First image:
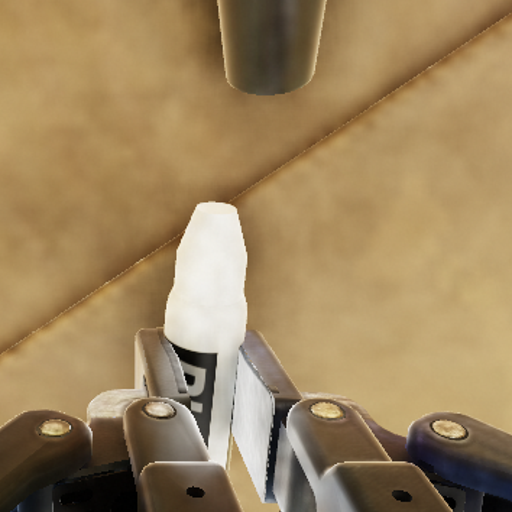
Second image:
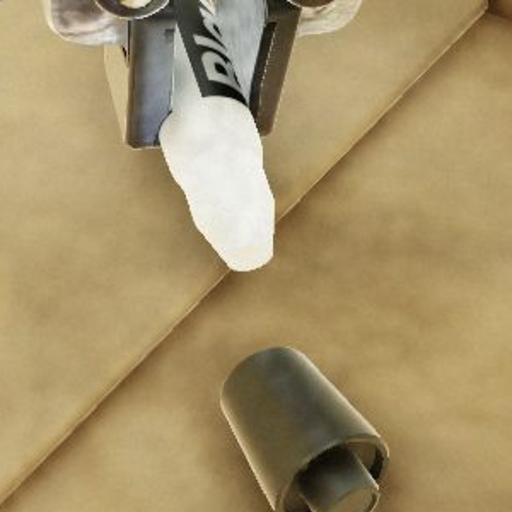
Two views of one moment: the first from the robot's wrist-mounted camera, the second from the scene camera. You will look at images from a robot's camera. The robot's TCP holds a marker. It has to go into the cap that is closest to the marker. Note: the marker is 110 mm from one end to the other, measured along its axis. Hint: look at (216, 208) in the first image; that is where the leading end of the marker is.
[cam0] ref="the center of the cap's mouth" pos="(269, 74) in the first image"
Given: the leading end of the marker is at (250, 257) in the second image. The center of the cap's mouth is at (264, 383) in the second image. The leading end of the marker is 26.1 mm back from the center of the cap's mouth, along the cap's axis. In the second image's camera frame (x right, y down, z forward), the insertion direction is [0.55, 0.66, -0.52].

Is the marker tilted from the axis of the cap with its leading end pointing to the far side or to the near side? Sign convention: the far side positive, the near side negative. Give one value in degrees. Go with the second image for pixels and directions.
+11
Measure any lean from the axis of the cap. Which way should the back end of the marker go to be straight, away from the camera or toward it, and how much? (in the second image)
Away from the camera, 11 degrees.
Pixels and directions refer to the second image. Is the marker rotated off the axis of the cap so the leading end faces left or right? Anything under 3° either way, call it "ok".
left
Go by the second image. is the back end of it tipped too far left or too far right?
right
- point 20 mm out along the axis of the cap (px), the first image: (266, 169)
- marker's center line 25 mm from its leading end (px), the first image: (205, 318)
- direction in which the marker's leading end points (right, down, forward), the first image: [0.02, -0.92, -0.40]
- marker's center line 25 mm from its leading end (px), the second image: (211, 145)
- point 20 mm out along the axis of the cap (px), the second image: (209, 306)
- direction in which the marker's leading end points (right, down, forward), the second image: [0.34, 0.87, -0.36]
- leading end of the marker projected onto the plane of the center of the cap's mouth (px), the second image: (323, 352)
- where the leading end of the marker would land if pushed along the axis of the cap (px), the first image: (213, 88)
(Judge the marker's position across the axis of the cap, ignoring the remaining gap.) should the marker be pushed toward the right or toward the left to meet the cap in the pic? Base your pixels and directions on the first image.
toward the right
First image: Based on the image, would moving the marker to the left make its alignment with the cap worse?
Yes
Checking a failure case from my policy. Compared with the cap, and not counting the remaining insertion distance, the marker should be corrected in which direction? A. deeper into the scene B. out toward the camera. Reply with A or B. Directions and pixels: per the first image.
A
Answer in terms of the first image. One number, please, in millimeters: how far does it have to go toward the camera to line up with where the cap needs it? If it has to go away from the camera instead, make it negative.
-4.4 mm
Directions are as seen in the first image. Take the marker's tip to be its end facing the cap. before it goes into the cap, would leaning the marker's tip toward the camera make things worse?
no
